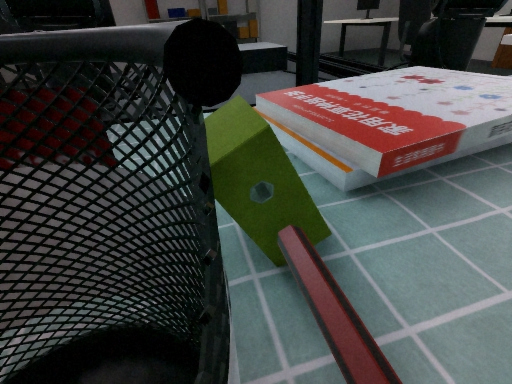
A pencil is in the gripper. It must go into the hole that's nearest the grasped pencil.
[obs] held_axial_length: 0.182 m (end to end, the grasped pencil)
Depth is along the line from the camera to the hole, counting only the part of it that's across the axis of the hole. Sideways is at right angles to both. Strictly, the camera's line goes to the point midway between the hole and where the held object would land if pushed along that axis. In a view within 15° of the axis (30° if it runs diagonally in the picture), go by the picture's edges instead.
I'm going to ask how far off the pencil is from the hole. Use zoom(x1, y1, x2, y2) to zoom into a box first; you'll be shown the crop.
zoom(210, 140, 410, 340)
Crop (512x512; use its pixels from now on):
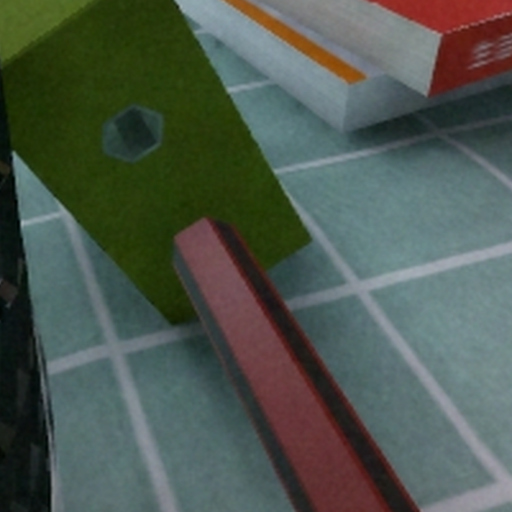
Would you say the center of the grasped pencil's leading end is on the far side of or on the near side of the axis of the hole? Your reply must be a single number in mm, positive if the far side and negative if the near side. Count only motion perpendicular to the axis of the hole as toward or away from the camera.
-1
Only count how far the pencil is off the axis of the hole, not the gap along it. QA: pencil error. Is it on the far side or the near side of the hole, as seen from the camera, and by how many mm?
Near side, 1 mm
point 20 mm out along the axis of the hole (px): (182, 220)
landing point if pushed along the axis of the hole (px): (133, 124)
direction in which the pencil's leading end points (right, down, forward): [-0.27, -0.51, 0.82]
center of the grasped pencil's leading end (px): (202, 244)
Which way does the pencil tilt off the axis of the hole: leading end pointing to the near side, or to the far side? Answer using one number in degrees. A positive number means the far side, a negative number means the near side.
0
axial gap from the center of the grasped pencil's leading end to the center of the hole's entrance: 26 mm
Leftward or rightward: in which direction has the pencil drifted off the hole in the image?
Rightward
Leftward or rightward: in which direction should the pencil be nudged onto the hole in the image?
Leftward
